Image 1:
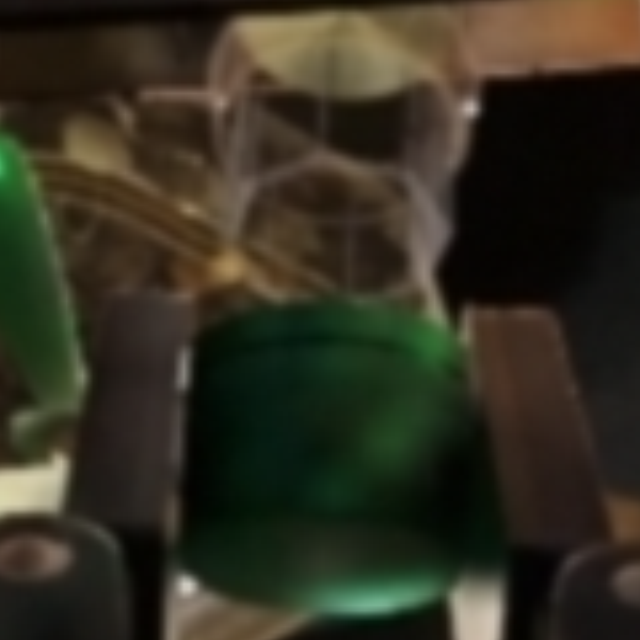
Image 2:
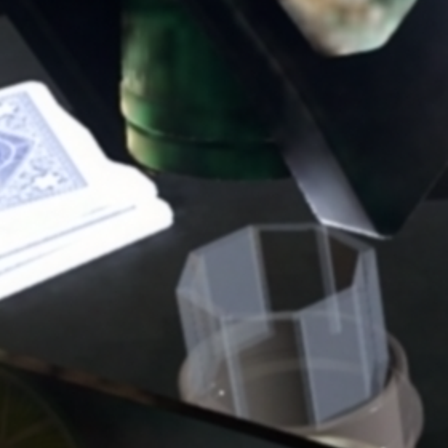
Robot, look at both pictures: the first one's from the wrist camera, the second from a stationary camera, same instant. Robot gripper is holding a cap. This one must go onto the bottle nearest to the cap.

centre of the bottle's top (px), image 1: (331, 236)
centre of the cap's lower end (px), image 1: (327, 371)
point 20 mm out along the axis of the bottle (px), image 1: (320, 416)
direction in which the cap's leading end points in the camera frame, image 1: [0.06, -0.92, 0.38]
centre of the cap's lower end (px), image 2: (253, 142)
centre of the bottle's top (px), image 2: (275, 270)
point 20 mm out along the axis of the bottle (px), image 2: (249, 102)
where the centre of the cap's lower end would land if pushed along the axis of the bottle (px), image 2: (273, 269)
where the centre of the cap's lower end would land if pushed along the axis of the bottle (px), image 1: (335, 237)
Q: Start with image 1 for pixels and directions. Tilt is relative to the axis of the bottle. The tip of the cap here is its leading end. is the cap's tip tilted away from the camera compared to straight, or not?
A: no
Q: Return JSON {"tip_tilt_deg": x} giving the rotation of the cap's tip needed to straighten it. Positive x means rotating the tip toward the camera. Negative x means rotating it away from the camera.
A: {"tip_tilt_deg": -11.5}
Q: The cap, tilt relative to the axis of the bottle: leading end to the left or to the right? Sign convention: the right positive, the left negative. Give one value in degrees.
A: -1.5
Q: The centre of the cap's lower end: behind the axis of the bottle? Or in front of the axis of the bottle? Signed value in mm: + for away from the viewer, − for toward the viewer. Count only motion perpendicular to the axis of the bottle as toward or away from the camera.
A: 0.0
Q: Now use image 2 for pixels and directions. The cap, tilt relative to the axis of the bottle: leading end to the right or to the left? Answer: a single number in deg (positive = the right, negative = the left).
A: -6.9
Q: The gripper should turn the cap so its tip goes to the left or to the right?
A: So the tip goes to the right.
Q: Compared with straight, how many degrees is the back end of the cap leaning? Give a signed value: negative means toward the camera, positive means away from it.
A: +9.4°
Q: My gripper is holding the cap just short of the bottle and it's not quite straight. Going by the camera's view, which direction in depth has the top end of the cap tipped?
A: Away from the camera
